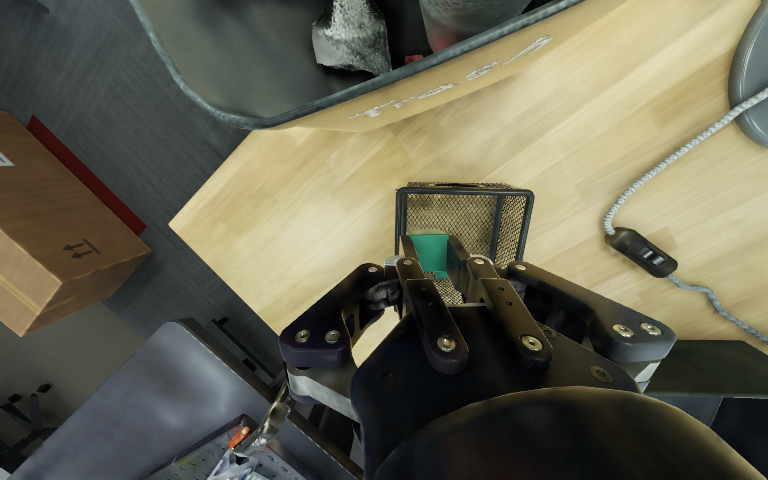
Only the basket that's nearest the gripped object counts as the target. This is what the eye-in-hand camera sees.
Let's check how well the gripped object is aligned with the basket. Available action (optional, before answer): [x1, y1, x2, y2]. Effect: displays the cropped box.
[200, 80, 600, 480]
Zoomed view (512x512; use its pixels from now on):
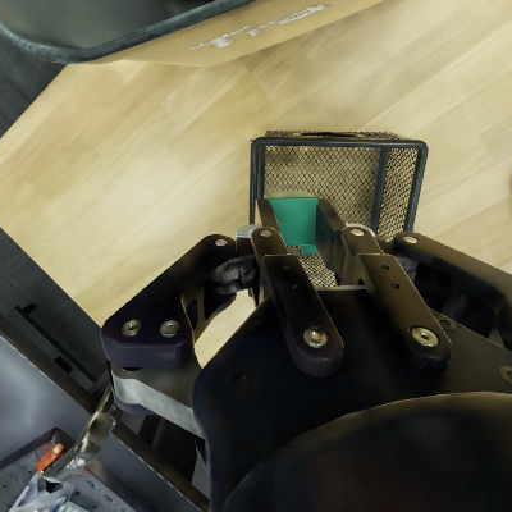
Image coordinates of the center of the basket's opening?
[328, 229]
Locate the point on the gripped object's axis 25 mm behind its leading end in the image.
[293, 222]
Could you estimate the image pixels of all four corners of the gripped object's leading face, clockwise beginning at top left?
[263, 191], [306, 190], [304, 233], [262, 233]
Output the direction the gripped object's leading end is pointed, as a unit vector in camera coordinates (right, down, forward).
[-0.03, -0.18, 0.98]
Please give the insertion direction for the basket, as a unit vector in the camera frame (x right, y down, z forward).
[0.13, -0.32, 0.94]
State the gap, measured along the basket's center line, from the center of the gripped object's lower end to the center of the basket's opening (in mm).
11 mm
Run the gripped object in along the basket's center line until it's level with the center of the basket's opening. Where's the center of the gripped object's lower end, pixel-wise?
[284, 206]
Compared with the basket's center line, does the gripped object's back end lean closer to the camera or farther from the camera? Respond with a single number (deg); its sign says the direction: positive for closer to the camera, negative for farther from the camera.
6
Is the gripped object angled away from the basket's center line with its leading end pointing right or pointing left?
left
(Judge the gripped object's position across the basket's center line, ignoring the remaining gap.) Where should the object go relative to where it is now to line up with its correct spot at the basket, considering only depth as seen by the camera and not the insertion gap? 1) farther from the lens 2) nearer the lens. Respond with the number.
1
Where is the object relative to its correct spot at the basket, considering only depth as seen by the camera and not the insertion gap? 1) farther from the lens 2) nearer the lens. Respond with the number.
2
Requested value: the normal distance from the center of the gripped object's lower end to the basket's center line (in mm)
31 mm
